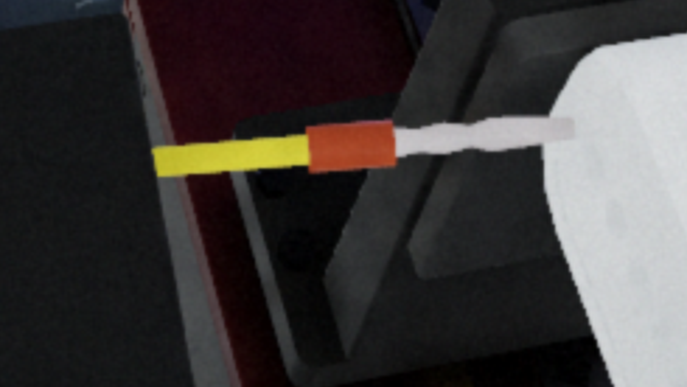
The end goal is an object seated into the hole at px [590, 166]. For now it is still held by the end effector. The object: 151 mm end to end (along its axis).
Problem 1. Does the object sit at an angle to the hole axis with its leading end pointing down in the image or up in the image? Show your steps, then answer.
Leading end at (573, 127)
20 mm back along its center line: (273, 152)
If it were straight, that would be at (285, 176)
The difference has a component of 26.8 px up in the image
At about 15.25 px/mm, that's 26.8 / 15.25 = 1.8 mm
Its rear end leans asin(1.8 / 20) = 5° that way, so its leading end points down in the image
Answer: down
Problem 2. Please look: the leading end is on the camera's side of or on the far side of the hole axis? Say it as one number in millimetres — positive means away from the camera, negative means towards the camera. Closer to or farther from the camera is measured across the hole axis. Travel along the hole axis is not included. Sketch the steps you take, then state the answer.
Leading end at (573, 127), hole at (590, 166)
Gap along the axis ≈ 1.5 mm
Pushed straight in, it lands at (593, 124)
Its miss has a component of 10.8 px towards the camera
Scale that way ≈ 6.1 px/mm
Offset = 10.8 / 6.1 = 1.8 mm
Answer: -1.8
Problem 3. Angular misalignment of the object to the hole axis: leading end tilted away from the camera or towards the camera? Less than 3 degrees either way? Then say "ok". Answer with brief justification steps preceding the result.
If it were straight, the object would be seen about 67° from end-on
It's seen about 79° from end-on
Its rear end leans 79 - 67 = 12° away from the camera, so its leading end points towards the camera
Answer: towards
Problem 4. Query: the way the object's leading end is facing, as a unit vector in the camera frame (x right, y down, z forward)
[1.00, -0.08, -0.03]
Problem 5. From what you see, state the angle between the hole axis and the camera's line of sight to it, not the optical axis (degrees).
67
